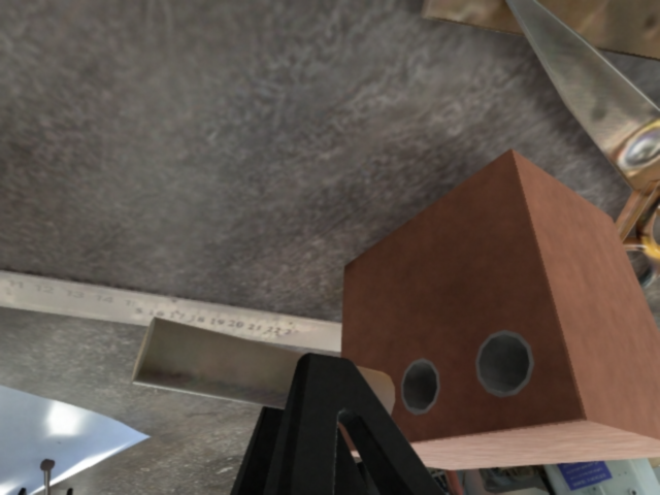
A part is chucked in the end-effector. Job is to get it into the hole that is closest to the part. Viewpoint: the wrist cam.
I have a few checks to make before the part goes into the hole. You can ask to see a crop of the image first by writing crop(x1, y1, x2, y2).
crop(210, 215, 490, 495)
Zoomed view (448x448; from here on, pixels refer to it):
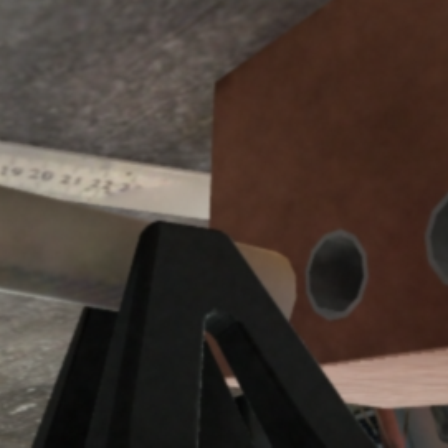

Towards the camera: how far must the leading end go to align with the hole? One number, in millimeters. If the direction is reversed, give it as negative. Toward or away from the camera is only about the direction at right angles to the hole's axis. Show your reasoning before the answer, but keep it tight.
Leading end at (270, 293), hole at (335, 274)
Gap along the axis ≈ 17.9 mm
Pushed straight in, it lands at (347, 310)
Its miss has a component of 17.5 px closer to the camera
Scale that way ≈ 3.82 px/mm
Offset = 17.5 / 3.82 = 4.6 mm
Final answer: -4.6

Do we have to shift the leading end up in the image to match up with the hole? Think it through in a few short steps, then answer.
Leading end at (270, 293), hole at (335, 274)
Gap along the axis ≈ 17.9 mm
Pushed straight in, it lands at (347, 310)
Its miss has a component of 32.8 px down in the image
Scale that way ≈ 5.59 px/mm
Offset = 32.8 / 5.59 = 5.9 mm
Final answer: Yes

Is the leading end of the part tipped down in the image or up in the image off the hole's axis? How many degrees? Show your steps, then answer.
Leading end at (270, 293)
30 mm back along its center line: (112, 261)
If it were straight, that would be at (114, 258)
The difference has a component of 3.4 px down in the image
At about 6.96 px/mm, that's 3.4 / 6.96 = 0.5 mm
Its rear end leans asin(0.5 / 30) = 1° that way, so its leading end points up in the image
Final answer: 1° up
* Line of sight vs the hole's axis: 47°
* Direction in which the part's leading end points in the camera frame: [0.85, 0.32, 0.43]
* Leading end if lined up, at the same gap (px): (261, 255)
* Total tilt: 1°
